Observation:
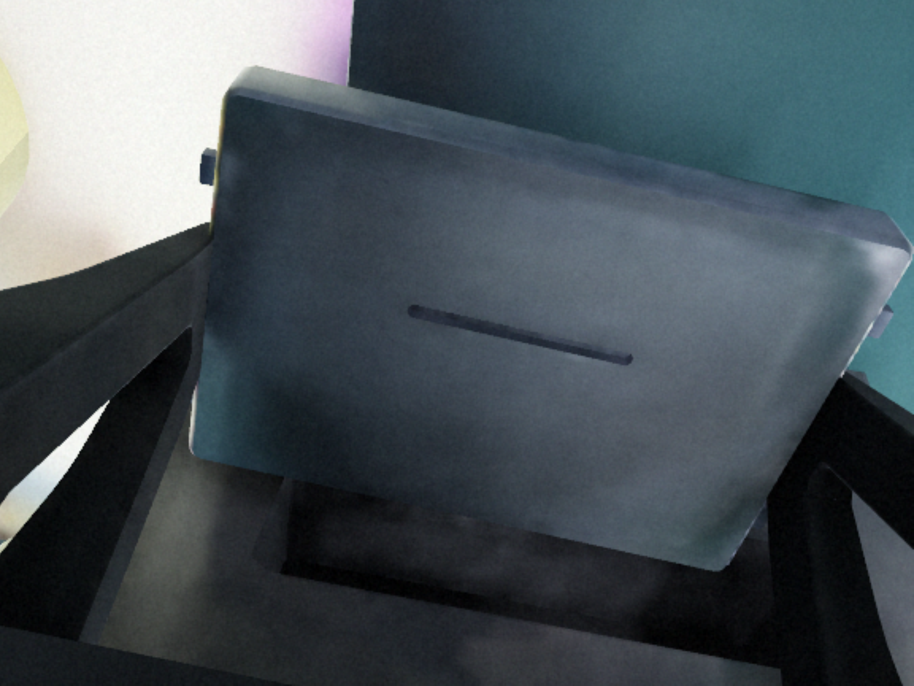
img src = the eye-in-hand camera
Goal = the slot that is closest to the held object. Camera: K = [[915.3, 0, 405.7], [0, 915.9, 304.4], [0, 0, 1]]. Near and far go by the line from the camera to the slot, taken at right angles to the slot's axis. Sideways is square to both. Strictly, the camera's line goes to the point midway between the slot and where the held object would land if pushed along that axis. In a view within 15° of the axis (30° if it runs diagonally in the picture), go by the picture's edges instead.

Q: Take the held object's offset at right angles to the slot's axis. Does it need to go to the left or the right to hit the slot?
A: right

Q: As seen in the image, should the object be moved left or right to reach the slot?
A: Right

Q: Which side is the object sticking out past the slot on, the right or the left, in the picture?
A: left

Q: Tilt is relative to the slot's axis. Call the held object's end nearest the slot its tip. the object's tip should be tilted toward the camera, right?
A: no

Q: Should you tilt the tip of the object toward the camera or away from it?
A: away

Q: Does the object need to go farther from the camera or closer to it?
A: Closer to the camera, by 2.6 mm.

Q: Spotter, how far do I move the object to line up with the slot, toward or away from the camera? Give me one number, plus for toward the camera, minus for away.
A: +2.6 mm

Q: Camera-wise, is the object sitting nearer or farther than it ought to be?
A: farther
